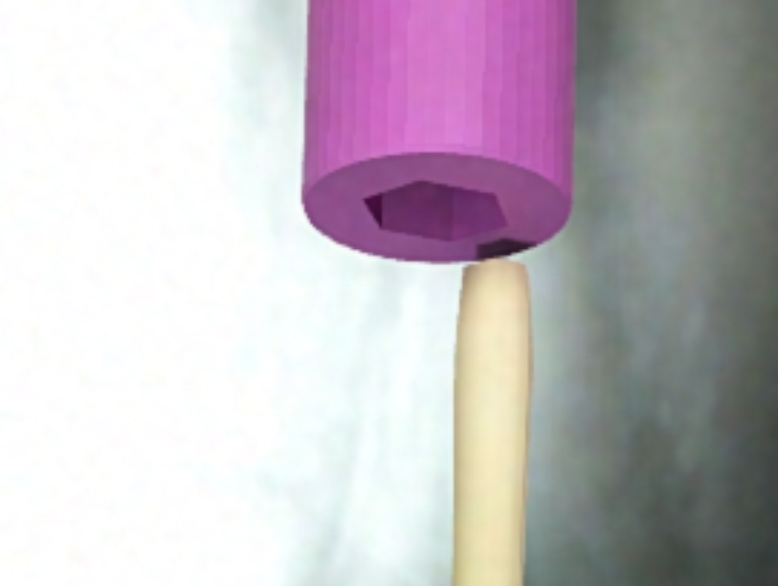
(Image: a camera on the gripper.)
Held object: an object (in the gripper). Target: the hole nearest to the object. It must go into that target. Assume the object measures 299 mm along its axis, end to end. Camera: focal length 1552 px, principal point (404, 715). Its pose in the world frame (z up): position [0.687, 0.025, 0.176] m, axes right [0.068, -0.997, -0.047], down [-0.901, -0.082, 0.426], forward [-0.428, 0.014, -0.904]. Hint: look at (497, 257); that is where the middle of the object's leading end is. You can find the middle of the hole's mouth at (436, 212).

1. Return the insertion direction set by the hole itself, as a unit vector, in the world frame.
[0.86, 0.06, -0.51]
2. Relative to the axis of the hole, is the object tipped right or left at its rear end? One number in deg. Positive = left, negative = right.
0
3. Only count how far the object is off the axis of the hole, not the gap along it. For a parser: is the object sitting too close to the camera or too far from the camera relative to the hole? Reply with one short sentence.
It is too far from the camera.
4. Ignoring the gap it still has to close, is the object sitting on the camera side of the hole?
No
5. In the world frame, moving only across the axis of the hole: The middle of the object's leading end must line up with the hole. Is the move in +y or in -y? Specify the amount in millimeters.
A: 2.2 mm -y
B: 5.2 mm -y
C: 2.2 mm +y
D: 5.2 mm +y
D
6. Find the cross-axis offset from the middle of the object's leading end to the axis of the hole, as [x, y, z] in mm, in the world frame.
[2.1, 5.2, 4.2]
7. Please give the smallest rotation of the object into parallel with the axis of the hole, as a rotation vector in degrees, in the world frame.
[0, 0, 0]
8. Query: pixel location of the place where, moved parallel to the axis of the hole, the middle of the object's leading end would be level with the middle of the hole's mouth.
(497, 237)
